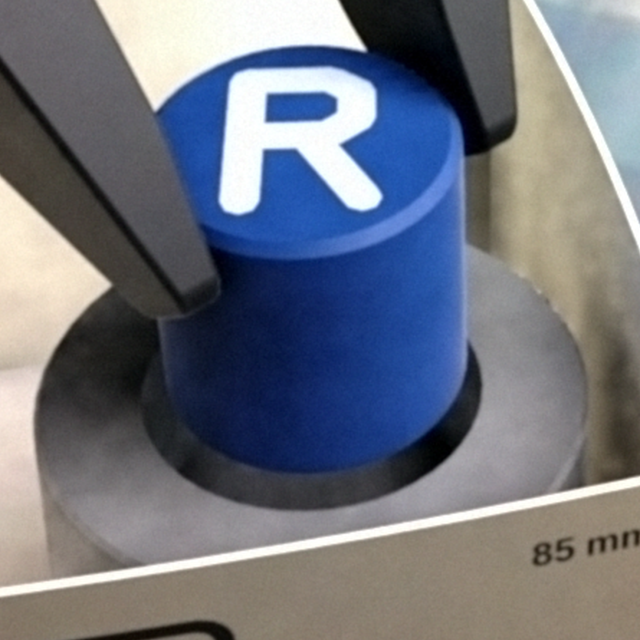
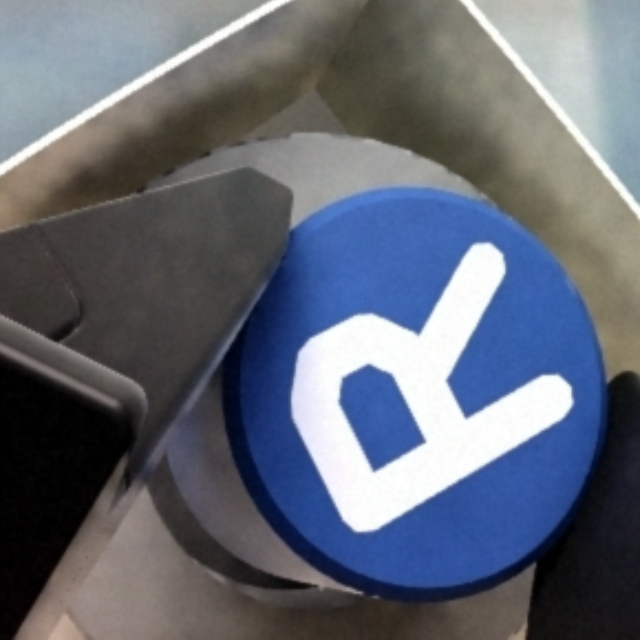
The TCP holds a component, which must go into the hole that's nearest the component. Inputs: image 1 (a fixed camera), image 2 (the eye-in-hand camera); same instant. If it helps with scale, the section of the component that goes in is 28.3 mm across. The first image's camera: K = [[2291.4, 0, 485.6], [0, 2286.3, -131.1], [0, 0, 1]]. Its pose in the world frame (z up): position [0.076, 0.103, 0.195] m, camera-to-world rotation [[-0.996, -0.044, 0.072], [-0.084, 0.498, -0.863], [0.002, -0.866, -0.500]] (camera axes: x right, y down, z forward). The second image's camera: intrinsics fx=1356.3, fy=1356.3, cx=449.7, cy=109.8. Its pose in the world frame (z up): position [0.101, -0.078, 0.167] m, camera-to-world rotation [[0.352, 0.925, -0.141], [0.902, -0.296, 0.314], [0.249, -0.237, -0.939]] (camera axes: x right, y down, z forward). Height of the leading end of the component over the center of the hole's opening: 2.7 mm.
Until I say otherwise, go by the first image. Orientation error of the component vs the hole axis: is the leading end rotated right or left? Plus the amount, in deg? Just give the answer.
1 degree right
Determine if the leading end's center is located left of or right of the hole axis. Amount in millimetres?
0.5 mm right
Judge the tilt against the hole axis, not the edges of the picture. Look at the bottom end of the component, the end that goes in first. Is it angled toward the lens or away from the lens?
away
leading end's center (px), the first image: x=316, y=364
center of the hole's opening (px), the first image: x=312, y=386
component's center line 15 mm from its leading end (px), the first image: x=308, y=250
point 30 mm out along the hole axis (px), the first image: x=300, y=132
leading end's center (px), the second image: x=322, y=412
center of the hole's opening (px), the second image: x=320, y=417
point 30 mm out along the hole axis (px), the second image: x=389, y=407
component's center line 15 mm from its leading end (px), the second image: x=368, y=400
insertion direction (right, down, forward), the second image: [-0.25, 0.24, 0.94]
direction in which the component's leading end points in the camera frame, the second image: [-0.33, 0.26, 0.91]
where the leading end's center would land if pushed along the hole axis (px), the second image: x=317, y=413
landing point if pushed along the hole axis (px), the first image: x=317, y=386
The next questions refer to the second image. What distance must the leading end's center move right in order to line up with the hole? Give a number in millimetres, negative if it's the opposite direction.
0.2
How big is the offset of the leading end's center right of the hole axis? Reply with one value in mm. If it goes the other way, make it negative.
-0.2
